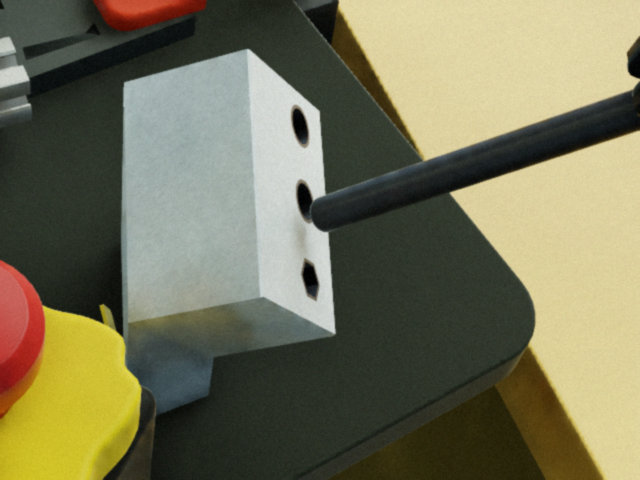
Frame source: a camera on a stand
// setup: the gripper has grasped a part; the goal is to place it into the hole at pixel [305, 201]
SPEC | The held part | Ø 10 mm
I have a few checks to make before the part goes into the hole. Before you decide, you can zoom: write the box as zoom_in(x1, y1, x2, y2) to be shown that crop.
zoom_in(270, 120, 450, 300)
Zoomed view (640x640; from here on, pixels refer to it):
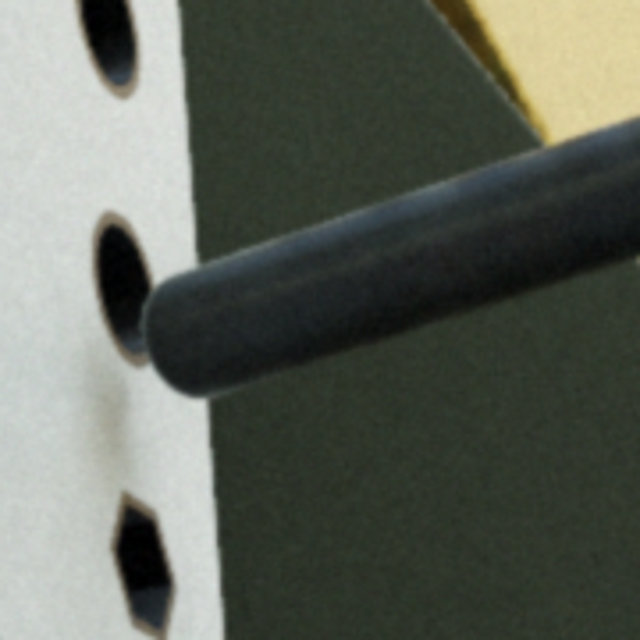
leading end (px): (162, 346)
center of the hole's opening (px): (125, 289)
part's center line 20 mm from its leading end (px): (381, 273)
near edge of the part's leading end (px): (134, 353)
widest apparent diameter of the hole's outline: 133 px
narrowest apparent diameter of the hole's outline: 49 px
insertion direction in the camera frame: [-0.91, 0.19, 0.36]
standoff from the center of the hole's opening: 4.9 mm
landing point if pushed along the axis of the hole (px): (106, 358)
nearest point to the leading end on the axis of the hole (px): (181, 277)
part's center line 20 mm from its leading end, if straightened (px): (402, 295)

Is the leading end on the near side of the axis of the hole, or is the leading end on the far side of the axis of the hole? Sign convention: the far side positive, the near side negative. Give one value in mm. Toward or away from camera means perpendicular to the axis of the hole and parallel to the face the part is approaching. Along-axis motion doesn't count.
-7.1

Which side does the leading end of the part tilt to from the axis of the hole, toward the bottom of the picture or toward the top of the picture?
down

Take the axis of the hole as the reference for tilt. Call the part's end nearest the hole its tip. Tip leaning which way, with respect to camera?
Away from the camera.
